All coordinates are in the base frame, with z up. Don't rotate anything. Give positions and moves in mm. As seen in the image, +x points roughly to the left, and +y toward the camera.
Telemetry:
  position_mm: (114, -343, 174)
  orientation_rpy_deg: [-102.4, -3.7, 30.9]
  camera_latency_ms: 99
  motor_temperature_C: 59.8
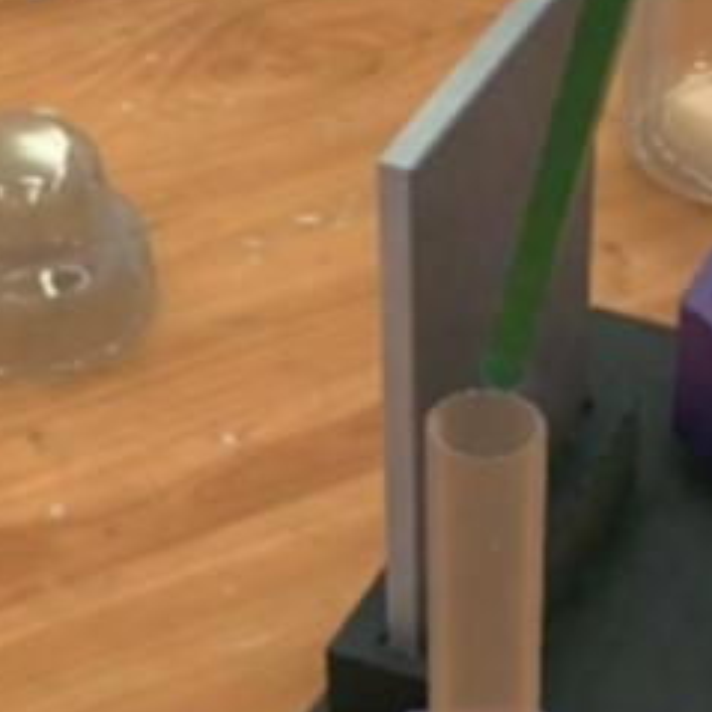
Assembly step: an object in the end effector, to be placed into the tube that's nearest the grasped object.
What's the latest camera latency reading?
99 ms
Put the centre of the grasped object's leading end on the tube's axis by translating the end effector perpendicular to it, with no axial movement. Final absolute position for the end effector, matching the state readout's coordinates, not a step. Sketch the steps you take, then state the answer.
Now at (114, -343, 174)
Move by (2, 2, 0)
x: 114 + 2 = 116
y: -343 + 2 = -341
z: 174 + 0 = 174
Answer: (116, -341, 174)
